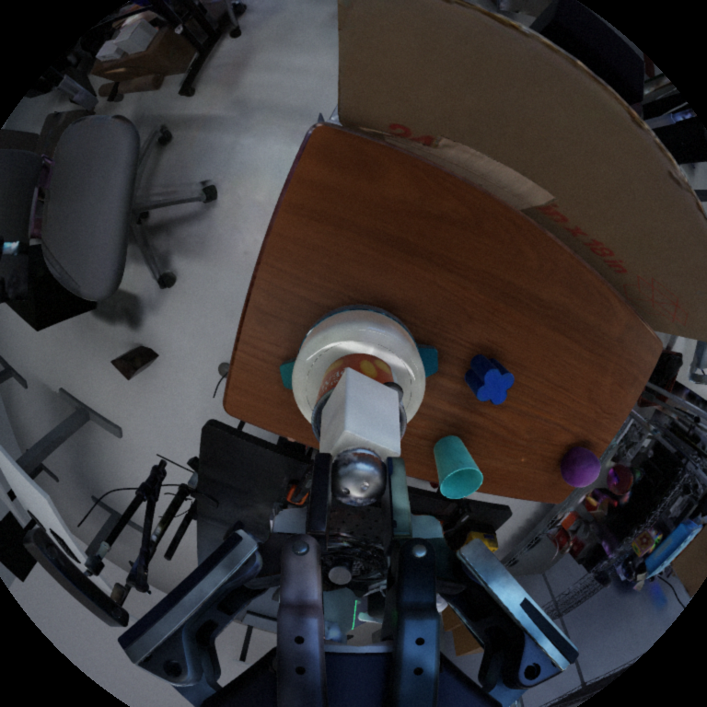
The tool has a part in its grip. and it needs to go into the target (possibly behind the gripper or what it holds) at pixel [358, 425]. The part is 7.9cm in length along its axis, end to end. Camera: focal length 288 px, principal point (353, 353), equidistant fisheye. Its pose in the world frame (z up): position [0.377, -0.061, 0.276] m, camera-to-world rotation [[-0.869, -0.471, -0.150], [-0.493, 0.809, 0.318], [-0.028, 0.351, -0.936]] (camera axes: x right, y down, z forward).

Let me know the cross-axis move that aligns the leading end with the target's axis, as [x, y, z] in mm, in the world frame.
[-10.9, 19.5, 0.0]

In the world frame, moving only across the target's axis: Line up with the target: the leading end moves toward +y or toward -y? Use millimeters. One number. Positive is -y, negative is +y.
-19.5

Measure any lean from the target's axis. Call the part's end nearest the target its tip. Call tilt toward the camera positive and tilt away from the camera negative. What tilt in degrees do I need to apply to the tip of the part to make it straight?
+2°

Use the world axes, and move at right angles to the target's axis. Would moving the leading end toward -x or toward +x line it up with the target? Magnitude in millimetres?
-x, 10.9 mm

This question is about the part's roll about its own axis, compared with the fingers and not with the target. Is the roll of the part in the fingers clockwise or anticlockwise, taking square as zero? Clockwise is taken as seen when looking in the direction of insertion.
clockwise

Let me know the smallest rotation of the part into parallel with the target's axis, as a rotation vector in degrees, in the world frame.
[-2, 0, 0]

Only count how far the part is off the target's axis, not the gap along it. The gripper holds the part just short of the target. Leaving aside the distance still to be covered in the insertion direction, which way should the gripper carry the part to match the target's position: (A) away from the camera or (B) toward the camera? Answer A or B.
A

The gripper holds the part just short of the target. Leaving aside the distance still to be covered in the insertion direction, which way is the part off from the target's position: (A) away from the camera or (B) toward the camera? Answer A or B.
B

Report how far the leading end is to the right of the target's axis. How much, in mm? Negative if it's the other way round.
0.0

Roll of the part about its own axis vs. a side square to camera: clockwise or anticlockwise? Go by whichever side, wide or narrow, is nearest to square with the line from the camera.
clockwise

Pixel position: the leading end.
(359, 401)

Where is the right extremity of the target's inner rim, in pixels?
(401, 425)

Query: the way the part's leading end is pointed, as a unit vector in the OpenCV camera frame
[0.02, -0.32, 0.95]

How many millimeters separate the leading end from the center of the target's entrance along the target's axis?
5.9 mm

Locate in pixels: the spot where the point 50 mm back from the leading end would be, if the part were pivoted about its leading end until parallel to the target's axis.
(358, 454)

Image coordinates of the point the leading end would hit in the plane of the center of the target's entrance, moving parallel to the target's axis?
(359, 396)

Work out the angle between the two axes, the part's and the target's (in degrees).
2°
